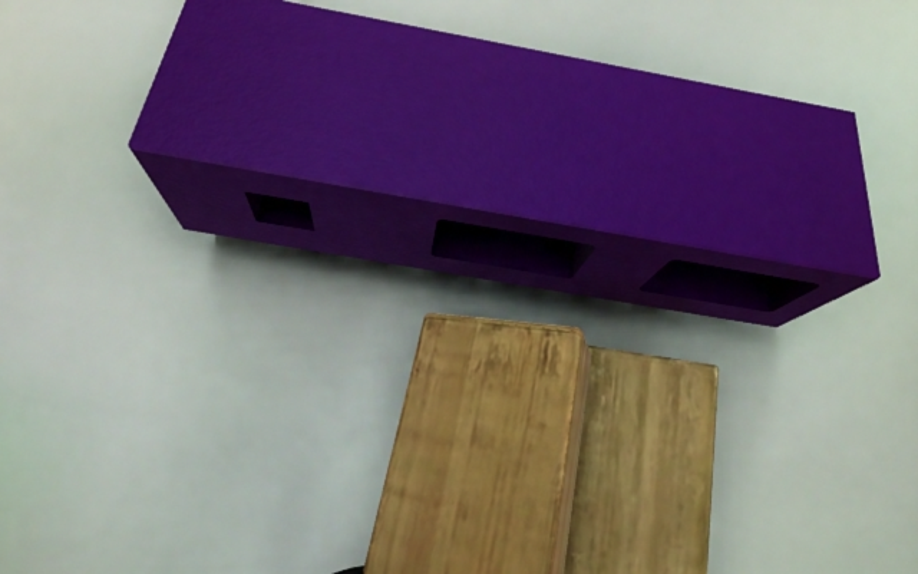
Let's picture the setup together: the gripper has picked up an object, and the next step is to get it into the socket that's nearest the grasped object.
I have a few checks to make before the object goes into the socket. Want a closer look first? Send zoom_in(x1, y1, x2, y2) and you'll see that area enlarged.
zoom_in(280, 84, 770, 574)
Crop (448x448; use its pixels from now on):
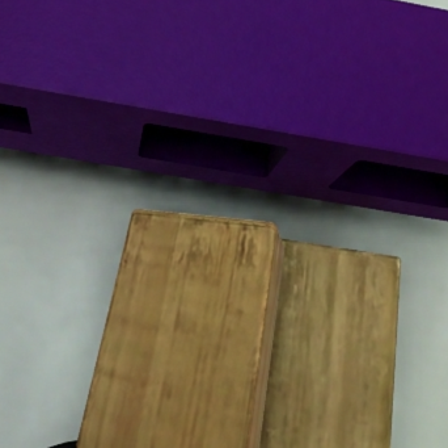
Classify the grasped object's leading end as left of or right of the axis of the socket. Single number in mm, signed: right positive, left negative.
1.6
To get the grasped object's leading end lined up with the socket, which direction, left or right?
left
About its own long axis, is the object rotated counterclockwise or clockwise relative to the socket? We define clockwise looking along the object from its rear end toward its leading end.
counterclockwise
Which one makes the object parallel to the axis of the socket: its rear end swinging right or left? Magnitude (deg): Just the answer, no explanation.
5° right
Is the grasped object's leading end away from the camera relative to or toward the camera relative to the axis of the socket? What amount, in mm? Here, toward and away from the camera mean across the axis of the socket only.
0.5 mm away
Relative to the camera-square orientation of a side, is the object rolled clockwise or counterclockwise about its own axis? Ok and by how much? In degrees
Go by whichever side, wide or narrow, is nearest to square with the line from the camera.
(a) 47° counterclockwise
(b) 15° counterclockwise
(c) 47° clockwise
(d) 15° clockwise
b
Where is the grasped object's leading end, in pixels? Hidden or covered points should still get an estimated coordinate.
(209,226)
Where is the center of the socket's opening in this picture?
(209,152)
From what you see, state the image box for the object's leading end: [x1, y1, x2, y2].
[131, 206, 285, 246]
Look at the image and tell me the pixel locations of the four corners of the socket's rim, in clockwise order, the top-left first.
(144,122), (290,147), (266,178), (137,156)
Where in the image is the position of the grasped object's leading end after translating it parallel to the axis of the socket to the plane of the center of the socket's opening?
(216,153)
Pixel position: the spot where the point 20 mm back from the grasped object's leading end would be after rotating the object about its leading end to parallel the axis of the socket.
(200,325)
